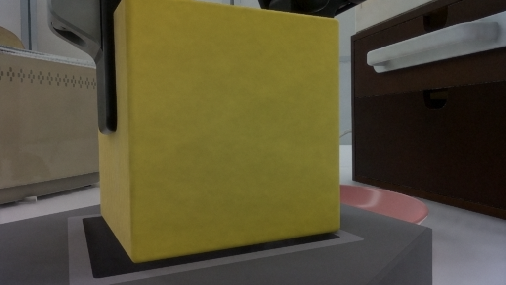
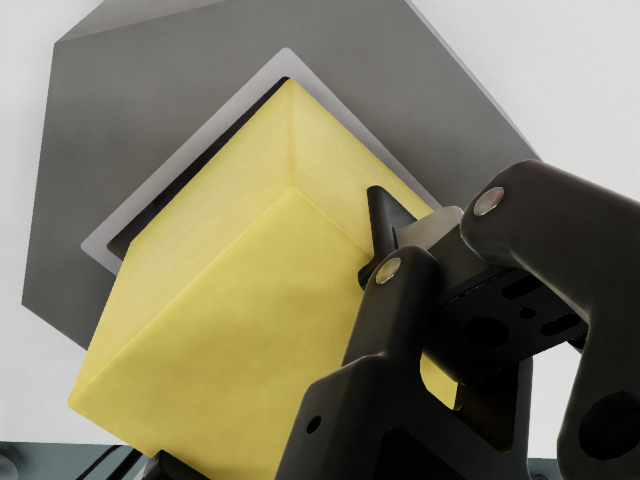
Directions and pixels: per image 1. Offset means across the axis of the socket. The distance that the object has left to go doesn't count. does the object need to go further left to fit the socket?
yes
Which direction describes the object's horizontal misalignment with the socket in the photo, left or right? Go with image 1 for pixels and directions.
Right
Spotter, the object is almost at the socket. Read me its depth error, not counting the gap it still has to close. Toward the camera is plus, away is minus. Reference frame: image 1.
-1.7 mm
